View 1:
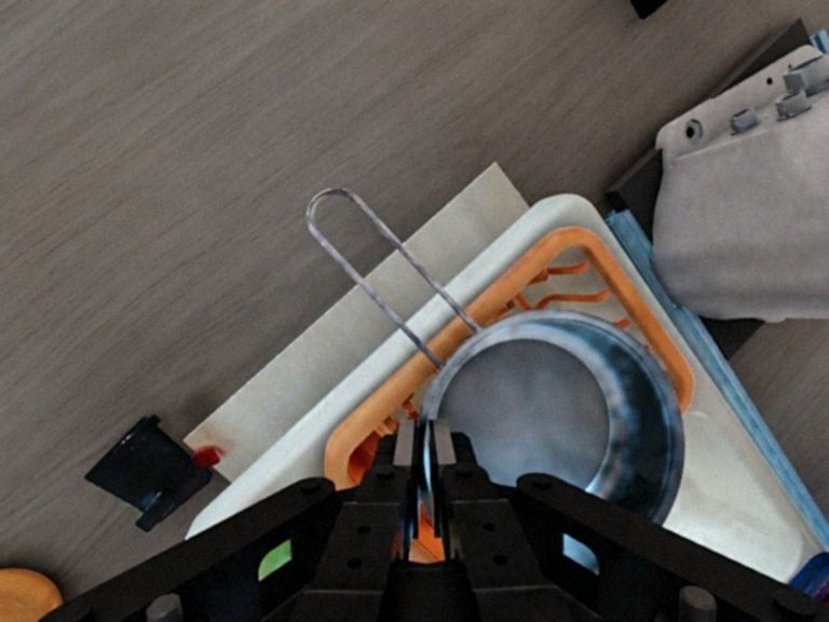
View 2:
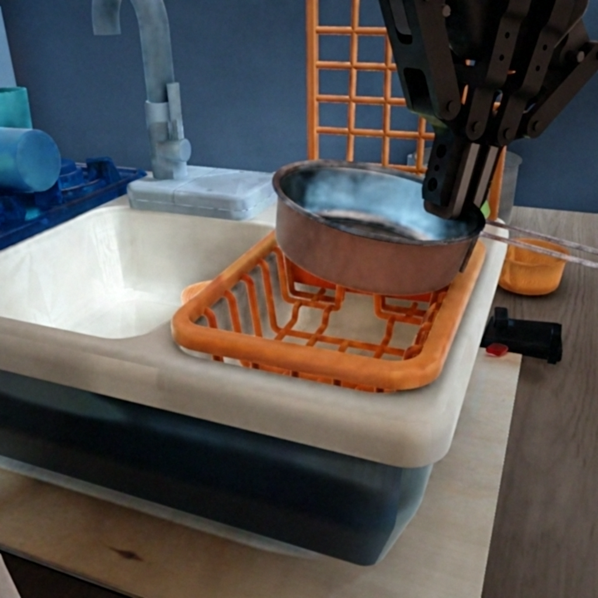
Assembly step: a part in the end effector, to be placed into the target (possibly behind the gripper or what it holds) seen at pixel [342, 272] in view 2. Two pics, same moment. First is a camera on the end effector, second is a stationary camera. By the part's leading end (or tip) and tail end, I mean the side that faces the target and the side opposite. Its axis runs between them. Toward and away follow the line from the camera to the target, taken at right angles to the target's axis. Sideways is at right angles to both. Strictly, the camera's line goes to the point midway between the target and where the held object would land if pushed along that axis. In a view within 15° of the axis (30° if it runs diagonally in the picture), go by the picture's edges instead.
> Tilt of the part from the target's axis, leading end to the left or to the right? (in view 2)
Left
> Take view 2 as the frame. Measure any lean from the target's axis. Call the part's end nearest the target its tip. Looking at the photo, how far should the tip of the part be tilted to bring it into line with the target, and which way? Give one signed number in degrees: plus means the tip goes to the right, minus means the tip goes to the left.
10°
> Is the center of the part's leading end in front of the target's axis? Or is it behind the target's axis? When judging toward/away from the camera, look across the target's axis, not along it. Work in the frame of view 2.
Behind
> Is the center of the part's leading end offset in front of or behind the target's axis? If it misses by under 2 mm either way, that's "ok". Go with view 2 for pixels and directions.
ok
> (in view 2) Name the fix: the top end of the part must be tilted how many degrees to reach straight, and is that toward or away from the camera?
2 degrees away from the camera
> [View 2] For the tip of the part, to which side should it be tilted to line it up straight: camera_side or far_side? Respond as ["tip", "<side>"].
["tip", "camera_side"]
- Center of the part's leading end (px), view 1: (524, 428)
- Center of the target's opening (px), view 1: (533, 427)
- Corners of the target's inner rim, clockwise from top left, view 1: (333, 468), (580, 231), (695, 394), (488, 613)
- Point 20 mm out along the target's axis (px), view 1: (558, 445)
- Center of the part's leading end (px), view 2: (365, 253)
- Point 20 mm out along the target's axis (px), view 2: (343, 233)
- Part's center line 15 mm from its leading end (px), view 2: (371, 224)
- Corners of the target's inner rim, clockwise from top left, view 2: (172, 320), (298, 217), (471, 236), (416, 365)
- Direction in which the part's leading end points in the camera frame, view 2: [-0.16, 0.86, 0.48]
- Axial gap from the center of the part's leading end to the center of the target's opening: 9.7 mm
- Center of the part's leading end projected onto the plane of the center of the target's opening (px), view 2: (364, 271)
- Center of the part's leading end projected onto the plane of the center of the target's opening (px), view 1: (513, 420)
